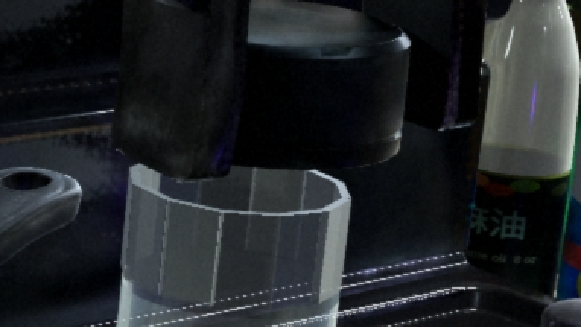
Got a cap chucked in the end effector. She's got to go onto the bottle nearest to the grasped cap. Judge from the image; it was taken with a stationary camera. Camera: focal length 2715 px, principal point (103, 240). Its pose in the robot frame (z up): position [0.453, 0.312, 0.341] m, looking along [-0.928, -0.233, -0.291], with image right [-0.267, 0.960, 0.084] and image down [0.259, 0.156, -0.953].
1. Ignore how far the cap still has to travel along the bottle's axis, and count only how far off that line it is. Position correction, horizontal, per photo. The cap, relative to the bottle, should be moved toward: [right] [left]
Left
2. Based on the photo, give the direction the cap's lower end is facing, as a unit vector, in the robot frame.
[0.00, 0.01, -1.00]
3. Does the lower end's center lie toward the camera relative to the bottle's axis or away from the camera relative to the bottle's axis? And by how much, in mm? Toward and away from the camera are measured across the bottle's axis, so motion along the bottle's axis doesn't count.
2.6 mm away
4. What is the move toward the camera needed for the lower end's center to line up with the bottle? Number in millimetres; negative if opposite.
2.6
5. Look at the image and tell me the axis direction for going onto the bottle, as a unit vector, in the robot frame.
[0.00, 0.00, -1.00]
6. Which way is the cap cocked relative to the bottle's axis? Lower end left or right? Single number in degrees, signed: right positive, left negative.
1
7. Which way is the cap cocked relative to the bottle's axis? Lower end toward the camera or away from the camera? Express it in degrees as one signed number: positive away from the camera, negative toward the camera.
0
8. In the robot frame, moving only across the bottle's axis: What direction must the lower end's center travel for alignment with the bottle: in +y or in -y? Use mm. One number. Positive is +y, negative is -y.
-3.1
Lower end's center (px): (268, 144)
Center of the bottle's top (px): (240, 183)
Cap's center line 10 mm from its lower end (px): (274, 81)
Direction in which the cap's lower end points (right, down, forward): [-0.07, 0.95, 0.29]
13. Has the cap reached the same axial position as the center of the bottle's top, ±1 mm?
No
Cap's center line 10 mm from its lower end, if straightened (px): (274, 81)
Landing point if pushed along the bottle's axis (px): (264, 181)
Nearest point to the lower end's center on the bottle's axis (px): (243, 146)
